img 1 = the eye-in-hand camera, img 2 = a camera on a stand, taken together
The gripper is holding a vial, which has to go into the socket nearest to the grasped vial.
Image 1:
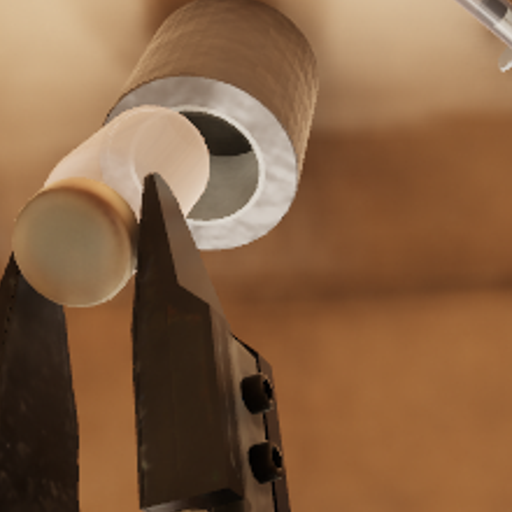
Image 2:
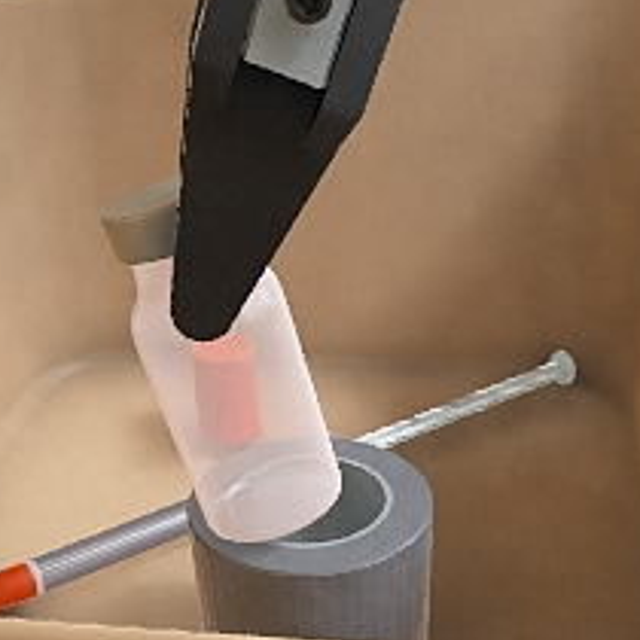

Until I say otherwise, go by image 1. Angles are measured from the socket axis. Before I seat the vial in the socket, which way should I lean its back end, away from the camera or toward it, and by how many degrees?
Away from the camera, by 13.8 degrees.
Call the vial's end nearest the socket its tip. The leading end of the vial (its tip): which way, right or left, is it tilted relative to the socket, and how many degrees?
Right, 6.1°
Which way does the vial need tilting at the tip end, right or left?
Left
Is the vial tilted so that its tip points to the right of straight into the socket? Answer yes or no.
yes
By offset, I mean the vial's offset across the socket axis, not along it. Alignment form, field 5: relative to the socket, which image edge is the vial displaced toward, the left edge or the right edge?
Left edge
